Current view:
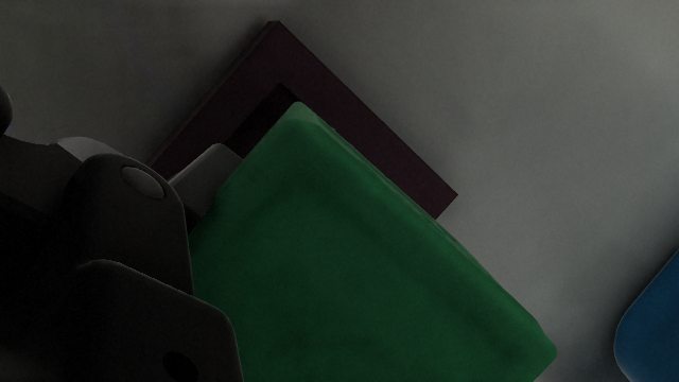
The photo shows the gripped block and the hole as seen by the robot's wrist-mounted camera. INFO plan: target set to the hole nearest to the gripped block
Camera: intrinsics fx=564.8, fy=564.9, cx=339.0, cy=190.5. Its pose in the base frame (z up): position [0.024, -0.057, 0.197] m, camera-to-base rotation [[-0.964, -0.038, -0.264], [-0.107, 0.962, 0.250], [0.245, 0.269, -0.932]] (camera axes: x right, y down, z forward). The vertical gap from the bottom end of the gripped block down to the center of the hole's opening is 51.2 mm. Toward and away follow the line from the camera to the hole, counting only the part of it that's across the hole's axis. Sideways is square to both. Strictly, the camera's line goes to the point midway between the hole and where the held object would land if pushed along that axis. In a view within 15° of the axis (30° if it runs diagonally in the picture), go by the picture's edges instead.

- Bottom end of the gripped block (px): (307, 259)
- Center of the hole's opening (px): (286, 206)
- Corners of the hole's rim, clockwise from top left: (280, 78), (405, 193), (292, 318), (155, 220)
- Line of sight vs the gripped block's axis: 19°
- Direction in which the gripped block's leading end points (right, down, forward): [-0.06, -0.21, 0.98]
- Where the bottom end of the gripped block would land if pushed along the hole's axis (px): (277, 198)

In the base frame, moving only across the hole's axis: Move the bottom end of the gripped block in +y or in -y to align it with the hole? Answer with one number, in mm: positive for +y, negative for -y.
2

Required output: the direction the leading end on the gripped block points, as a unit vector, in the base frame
[-0.20, 0.04, -0.98]

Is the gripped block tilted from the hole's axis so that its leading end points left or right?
Right

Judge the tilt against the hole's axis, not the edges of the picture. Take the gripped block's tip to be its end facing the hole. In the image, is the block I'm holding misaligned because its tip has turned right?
Yes

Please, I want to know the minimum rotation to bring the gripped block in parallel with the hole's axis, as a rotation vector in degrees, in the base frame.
[-3, -11, 0]

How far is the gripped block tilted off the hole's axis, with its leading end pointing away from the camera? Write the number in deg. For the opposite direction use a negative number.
8

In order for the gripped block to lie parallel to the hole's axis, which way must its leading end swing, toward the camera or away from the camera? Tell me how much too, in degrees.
8° toward

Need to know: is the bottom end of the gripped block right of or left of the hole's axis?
Left

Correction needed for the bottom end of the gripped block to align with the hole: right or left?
Right

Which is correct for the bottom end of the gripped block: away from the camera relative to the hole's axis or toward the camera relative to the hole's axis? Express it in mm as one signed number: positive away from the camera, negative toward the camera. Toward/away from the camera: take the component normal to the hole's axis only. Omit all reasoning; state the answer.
-4
